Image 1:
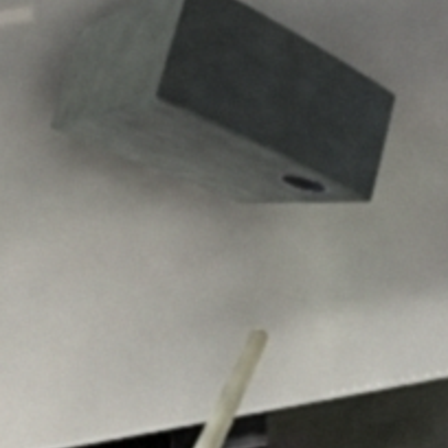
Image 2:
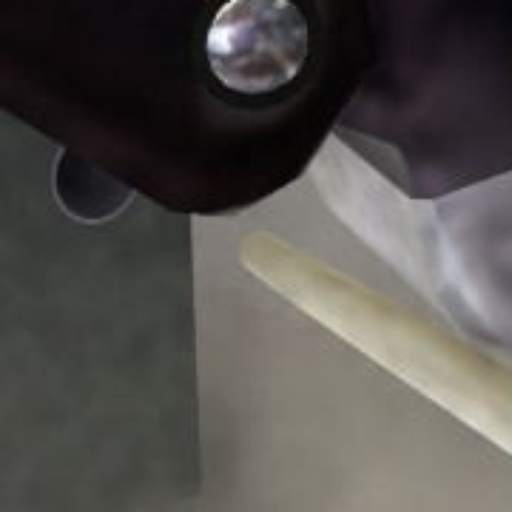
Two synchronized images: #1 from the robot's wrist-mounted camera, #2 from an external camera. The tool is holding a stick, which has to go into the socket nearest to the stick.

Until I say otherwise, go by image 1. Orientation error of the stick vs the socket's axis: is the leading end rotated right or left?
Right
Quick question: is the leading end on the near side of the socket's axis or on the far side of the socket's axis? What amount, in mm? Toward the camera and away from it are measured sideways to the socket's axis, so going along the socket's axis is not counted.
Far side, 1.6 mm
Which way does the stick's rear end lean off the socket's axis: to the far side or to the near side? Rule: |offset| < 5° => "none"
Near side
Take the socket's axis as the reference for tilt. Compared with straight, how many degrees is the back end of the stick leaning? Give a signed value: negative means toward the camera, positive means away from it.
-9°
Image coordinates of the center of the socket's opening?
(303, 183)
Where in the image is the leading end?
(261, 331)
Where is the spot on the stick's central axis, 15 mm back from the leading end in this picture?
(227, 403)
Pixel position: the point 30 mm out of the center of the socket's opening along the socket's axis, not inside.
(262, 336)
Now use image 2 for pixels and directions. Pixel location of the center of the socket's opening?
(96, 174)
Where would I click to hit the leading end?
(256, 250)
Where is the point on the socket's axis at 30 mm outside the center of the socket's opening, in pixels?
(255, 235)
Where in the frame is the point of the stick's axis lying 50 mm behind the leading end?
(471, 387)
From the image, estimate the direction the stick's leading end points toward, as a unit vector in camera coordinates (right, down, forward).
[-0.22, -0.21, 0.95]
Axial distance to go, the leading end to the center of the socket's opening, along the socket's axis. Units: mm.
29.2 mm
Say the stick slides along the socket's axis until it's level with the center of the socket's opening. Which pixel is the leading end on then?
(102, 189)
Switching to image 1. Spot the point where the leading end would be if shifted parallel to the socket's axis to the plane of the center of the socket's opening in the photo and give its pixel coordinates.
(300, 184)
